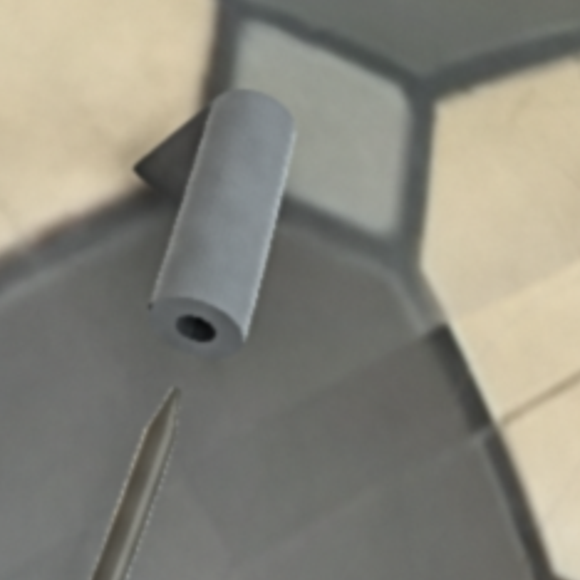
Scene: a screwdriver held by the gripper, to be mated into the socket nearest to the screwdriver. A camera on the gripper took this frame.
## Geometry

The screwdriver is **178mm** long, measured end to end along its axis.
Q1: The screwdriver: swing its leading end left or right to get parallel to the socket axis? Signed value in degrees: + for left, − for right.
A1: 1

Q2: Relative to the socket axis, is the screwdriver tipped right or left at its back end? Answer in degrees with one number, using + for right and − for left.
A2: -1

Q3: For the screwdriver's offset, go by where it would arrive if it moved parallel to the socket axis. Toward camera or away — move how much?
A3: 5.2 mm toward the camera.

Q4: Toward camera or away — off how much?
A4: 5.2 mm away from the camera.
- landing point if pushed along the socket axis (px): (188, 348)
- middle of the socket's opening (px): (195, 328)
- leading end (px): (176, 390)
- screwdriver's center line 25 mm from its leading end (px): (122, 541)

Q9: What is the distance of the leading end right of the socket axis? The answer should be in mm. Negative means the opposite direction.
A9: -0.1
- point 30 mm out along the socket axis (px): (139, 508)
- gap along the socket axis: 7.8 mm

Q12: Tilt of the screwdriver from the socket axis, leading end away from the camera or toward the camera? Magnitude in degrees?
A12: toward, 2 degrees
